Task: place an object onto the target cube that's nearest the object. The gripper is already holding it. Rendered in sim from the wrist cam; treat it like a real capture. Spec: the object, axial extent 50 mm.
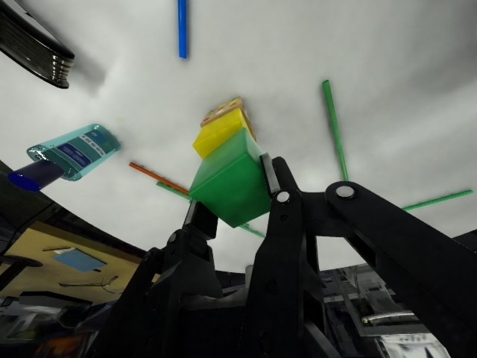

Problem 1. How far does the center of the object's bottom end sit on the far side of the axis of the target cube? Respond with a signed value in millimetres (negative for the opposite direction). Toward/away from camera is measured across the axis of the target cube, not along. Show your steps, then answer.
Leading end at (238, 162), target cube at (228, 156)
Gap along the axis ≈ 4.8 mm
Pushed straight on, it lands at (238, 159)
Its miss has a component of 2.7 px further from the camera
Scale that way ≈ 0.89 px/mm
Offset = 2.7 / 0.89 = 3.0 mm
Answer: +3.0
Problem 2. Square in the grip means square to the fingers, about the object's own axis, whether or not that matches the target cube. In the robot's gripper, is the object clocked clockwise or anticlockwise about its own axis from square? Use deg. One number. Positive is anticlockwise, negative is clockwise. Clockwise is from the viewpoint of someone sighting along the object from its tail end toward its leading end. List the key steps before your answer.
Across its leading end, its midline runs from (220, 175) to (260, 147)
Square in the fingers, that would run from (218, 173) to (261, 150)
So it's rolled about 7° anticlockwise
Answer: +7
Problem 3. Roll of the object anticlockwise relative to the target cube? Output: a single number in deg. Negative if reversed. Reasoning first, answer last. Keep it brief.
Across its leading end, its midline runs from (220, 175) to (260, 147)
Matched to the target cube, that would run from (216, 171) to (262, 152)
So it's rolled about 12° anticlockwise
Answer: +12
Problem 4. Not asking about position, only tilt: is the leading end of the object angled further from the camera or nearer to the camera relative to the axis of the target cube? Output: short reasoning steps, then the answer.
Leading end at (238, 162)
50 mm back along its center line: (238, 199)
If it were straight, that would be at (239, 201)
The difference has a component of 2.4 px nearer to the camera
At about 1.01 px/mm, that's 2.4 / 1.01 = 2.4 mm
Its tail end leans asin(2.4 / 50) = 3° that way, so its leading end points further from the camera
Answer: Further
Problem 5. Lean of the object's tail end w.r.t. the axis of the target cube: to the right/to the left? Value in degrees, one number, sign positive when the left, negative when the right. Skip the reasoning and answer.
+1
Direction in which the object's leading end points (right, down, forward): [0.00, -0.59, 0.81]
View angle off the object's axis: 29 deg
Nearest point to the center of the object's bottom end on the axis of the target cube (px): (227, 159)
